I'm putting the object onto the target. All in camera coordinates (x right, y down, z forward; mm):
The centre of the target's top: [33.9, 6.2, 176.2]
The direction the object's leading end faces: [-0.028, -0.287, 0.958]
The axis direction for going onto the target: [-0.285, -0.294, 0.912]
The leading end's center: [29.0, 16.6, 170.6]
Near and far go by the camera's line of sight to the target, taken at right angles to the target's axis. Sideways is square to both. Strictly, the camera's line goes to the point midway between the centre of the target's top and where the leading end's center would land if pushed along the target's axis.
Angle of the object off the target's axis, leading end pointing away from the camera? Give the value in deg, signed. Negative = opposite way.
+12
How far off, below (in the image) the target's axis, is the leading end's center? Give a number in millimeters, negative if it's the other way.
+11
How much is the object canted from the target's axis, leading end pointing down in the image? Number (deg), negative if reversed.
-9
